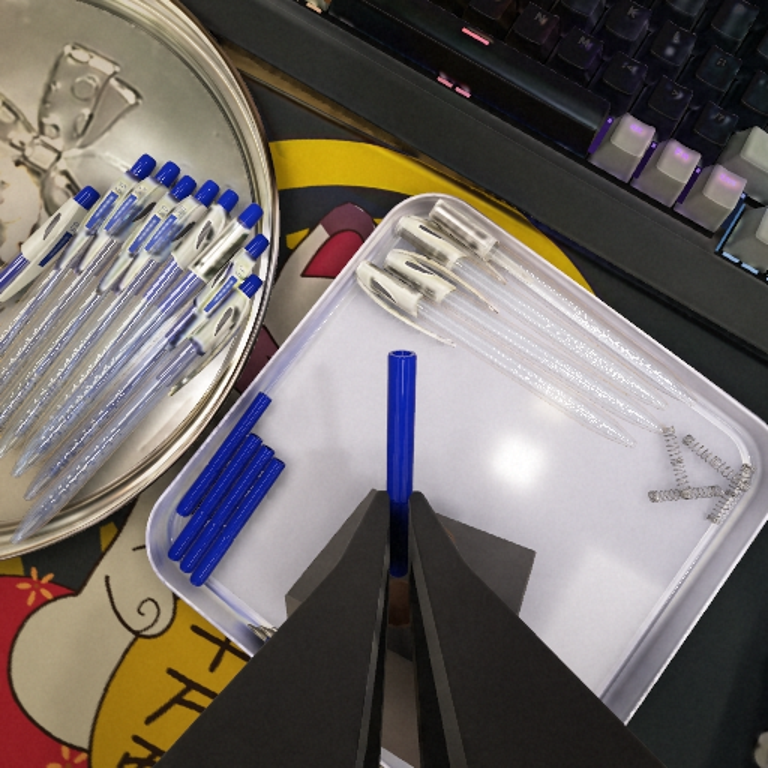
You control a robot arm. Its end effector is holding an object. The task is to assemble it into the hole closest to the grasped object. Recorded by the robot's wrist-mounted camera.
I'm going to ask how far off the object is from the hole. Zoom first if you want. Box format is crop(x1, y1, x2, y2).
crop(240, 460, 490, 710)
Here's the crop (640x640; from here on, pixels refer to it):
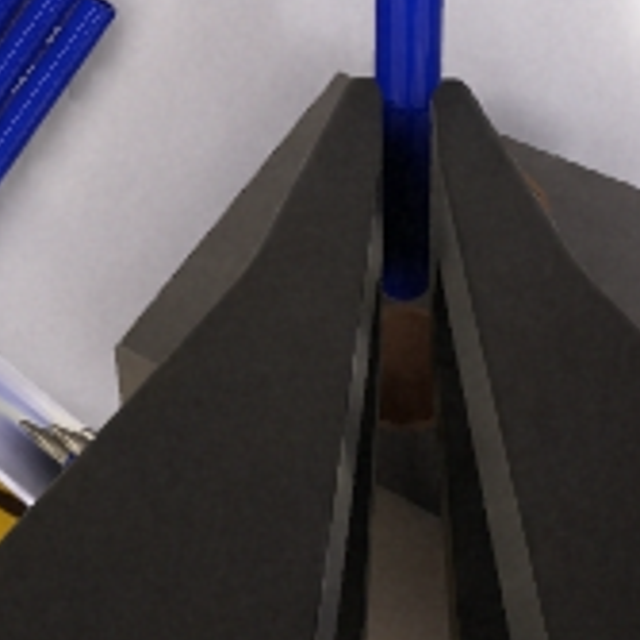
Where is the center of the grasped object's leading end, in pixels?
(404, 285)
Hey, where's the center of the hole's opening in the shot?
(401, 364)
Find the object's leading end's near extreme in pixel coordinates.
(402, 307)
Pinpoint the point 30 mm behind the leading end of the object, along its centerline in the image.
(409, 9)
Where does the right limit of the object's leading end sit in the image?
(434, 287)
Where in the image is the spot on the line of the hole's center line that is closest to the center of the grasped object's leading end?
(405, 308)
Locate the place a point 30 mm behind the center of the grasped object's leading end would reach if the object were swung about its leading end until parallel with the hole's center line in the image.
(420, 45)
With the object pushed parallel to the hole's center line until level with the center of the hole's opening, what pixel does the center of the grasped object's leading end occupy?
(400, 341)
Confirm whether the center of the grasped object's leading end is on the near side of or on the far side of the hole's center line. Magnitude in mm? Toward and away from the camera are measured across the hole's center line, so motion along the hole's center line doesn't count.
far side, 2.6 mm
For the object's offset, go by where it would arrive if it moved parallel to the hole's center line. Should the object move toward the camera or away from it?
toward
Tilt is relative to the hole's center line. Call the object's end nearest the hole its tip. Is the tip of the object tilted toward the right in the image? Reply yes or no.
yes
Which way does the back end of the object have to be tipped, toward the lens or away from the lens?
Toward the lens
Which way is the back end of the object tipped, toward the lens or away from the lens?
Away from the lens
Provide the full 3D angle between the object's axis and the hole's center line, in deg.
10°
